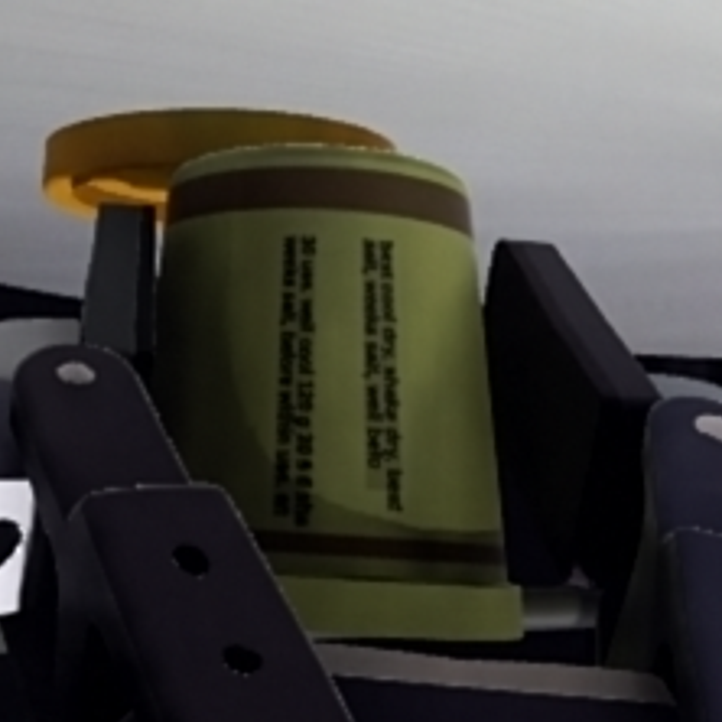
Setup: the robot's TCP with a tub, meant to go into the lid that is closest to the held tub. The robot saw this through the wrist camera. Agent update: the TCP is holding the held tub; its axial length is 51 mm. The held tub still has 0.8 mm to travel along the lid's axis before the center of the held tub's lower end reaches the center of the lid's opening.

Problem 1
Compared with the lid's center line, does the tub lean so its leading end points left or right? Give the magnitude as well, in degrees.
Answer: 0 deg
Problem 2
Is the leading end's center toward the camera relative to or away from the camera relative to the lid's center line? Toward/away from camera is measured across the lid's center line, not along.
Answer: Toward
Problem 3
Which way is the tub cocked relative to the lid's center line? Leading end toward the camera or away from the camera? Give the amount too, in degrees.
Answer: 2 deg away
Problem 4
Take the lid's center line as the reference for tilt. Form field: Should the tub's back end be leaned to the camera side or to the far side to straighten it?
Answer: The back end should be leaned 2° to the far side.
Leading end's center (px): (316,180)
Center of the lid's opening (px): (218,203)
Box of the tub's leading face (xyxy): [170, 140, 468, 213]
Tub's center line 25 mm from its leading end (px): (315,383)
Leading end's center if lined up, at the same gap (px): (218,208)
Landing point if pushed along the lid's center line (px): (316,174)
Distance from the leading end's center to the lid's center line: 24.3 mm
